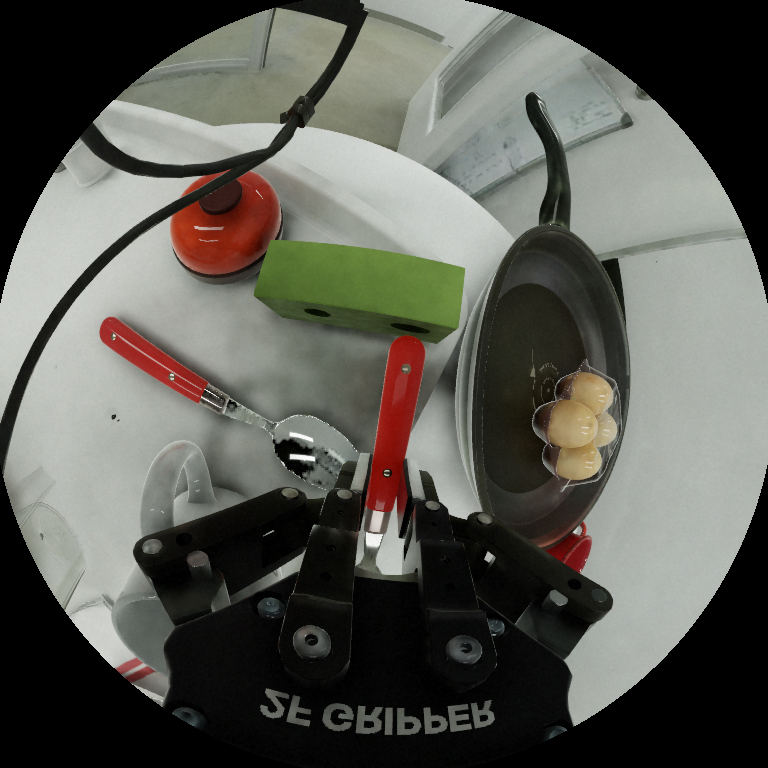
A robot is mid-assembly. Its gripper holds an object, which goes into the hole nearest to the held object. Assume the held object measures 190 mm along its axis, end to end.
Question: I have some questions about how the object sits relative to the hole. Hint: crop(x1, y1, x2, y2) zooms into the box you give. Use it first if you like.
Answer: crop(340, 270, 540, 470)
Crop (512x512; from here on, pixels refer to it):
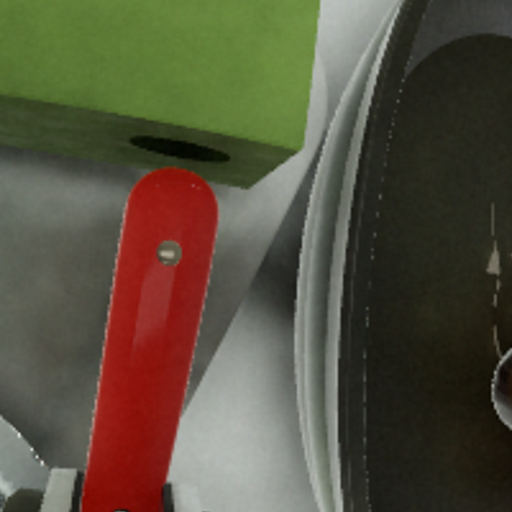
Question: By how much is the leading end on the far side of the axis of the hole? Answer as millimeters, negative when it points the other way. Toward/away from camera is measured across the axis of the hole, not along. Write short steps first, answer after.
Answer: Leading end at (179, 169), hole at (179, 149)
Gap along the axis ≈ 3.3 mm
Pushed straight in, it lands at (182, 152)
Its miss has a component of 2.2 px away from the camera
Scale that way ≈ 1.24 px/mm
Offset = 2.2 / 1.24 = 1.8 mm
So: 1.8
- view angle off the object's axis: 78°
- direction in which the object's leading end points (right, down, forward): [0.17, -0.98, 0.02]
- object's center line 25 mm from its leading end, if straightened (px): (156, 300)
